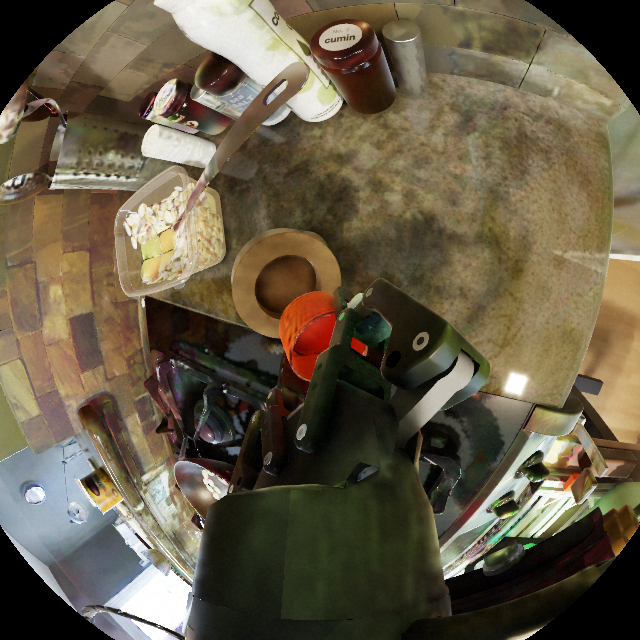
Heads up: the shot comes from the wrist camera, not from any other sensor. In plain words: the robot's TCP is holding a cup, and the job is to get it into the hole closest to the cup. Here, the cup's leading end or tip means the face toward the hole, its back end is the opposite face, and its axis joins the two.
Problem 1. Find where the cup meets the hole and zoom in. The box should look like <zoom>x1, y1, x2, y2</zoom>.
<zoom>190, 210, 380, 400</zoom>
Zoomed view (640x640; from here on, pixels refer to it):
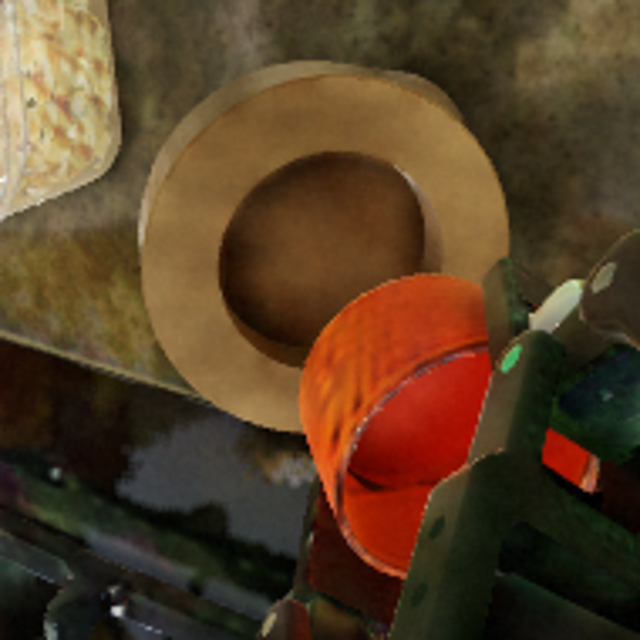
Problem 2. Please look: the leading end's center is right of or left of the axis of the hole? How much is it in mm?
Right, 10.6 mm
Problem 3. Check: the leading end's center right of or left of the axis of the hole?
Right
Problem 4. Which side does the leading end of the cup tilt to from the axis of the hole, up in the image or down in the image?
Up
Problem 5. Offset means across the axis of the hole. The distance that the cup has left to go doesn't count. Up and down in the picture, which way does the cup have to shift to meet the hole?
Up
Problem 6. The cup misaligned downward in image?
Yes
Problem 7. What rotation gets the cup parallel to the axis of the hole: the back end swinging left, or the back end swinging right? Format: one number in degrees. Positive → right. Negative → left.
-2
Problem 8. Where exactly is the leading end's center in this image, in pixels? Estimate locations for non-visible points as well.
x=412, y=380
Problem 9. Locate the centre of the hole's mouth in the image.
x=333, y=265
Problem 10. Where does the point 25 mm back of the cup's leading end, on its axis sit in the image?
x=456, y=444
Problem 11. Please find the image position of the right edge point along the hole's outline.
x=443, y=252
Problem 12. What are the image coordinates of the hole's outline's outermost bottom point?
x=339, y=370
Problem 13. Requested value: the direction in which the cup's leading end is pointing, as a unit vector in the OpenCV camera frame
[-0.36, -0.48, 0.80]
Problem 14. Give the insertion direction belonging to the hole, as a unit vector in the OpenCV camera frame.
[-0.32, -0.42, 0.85]
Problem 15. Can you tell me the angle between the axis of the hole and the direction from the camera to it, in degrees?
23 degrees
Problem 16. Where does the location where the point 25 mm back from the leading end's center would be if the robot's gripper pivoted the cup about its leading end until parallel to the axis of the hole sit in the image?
x=452, y=437
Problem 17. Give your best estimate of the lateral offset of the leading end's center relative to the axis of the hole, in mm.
21.6 mm
